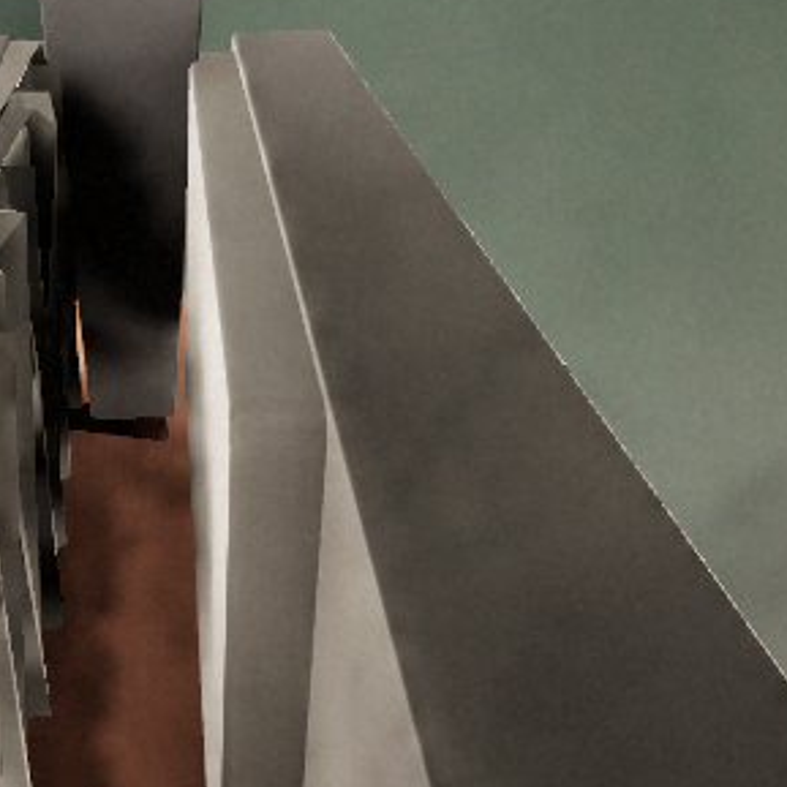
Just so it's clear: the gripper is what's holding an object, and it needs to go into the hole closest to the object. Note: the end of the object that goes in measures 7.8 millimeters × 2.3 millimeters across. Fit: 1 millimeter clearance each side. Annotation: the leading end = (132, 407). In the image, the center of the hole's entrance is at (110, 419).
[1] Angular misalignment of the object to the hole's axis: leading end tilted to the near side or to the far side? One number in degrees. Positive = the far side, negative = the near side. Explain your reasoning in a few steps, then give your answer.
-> If it were straight, the object would be seen about 59° from end-on
It's seen about 43° from end-on
Its rear end leans 59 - 43 = 16° to the near side, so its leading end points to the far side
Answer: +16
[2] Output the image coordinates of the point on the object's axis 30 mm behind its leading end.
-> (126, 99)
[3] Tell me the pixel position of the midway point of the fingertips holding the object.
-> (126, 233)
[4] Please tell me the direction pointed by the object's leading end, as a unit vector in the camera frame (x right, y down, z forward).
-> [0.02, 0.77, 0.64]
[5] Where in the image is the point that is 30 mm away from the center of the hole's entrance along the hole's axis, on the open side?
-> (195, 77)
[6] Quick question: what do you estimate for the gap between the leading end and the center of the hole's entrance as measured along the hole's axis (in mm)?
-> 1.3 mm
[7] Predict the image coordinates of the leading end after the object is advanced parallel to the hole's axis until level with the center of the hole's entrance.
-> (129, 420)
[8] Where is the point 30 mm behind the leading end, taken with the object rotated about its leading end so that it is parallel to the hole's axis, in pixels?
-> (221, 64)
